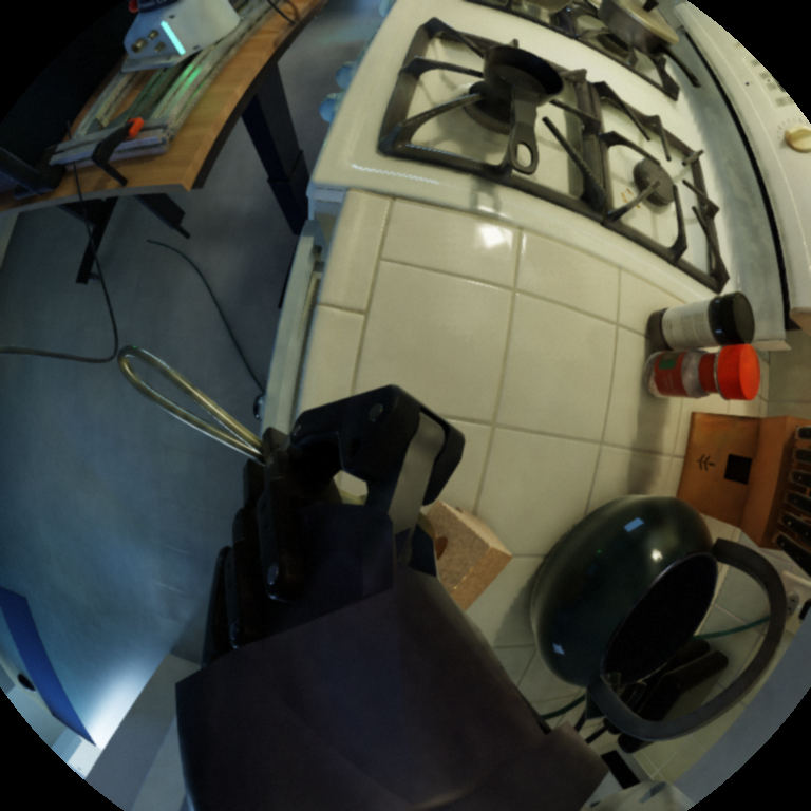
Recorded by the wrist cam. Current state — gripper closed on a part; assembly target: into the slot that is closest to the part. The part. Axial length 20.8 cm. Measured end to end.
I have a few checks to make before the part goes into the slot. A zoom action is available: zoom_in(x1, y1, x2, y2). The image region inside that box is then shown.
zoom_in(310, 470, 470, 630)
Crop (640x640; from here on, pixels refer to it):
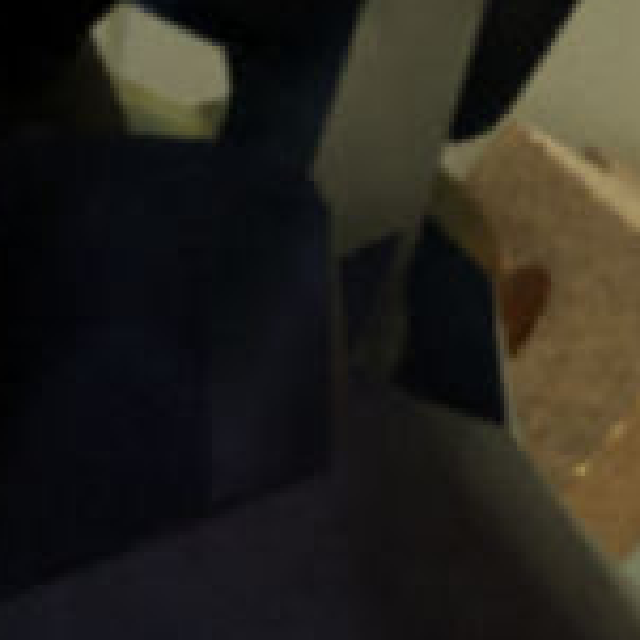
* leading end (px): (490, 298)
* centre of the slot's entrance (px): (473, 344)
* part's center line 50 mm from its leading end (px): (217, 165)
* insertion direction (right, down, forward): [0.59, 0.52, 0.62]
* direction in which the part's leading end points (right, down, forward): [0.78, 0.54, 0.32]
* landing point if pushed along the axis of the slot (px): (509, 305)
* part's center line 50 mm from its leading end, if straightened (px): (277, 210)
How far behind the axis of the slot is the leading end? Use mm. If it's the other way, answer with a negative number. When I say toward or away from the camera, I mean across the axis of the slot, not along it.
-3.5
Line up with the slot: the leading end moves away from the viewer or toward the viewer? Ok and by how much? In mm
away, 3.5 mm
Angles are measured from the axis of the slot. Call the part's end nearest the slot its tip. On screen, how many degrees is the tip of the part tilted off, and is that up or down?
3°, down
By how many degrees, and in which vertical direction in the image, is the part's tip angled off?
3° down
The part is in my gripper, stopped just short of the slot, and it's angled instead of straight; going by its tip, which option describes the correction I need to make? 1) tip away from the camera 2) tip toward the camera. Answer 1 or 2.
1
